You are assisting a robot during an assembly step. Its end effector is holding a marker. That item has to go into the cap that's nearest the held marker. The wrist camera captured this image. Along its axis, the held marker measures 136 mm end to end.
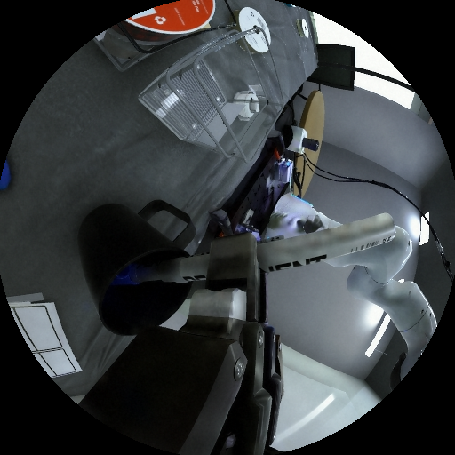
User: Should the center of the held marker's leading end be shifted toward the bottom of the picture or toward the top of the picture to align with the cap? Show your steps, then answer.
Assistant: Leading end at (158, 272), cap at (121, 267)
Gap along the axis ≈ 31.5 mm
Pushed straight in, it lands at (127, 273)
Its miss has a component of 6.9 px toward the bottom of the picture
Scale that way ≈ 1.3 px/mm
Offset = 6.9 / 1.3 = 5.3 mm
=> up
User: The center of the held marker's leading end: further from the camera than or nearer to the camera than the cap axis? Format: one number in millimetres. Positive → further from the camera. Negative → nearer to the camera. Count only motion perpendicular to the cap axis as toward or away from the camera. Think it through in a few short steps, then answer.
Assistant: Leading end at (158, 272), cap at (121, 267)
Gap along the axis ≈ 31.5 mm
Pushed straight in, it lands at (127, 273)
Its miss has a component of 5.1 px further from the camera
Scale that way ≈ 0.92 px/mm
Offset = 5.1 / 0.92 = 5.5 mm
=> 5.5
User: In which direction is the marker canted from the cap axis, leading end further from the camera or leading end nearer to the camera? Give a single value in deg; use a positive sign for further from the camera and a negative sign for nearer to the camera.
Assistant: 11
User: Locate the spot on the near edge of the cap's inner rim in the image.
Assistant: (114, 267)
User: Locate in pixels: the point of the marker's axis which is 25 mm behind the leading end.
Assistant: (185, 269)
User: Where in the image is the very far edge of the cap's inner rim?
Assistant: (128, 266)
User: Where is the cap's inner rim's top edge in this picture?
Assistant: (121, 257)
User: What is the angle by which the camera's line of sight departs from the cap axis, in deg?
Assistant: 40
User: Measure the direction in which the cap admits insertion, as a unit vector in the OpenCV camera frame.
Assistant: [-0.97, 0.18, 0.18]
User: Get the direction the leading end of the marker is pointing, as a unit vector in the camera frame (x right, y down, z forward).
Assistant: [-0.90, 0.22, 0.37]
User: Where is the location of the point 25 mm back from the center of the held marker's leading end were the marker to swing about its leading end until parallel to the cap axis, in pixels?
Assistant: (190, 269)
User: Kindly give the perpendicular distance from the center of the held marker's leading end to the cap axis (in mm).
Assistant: 7.7
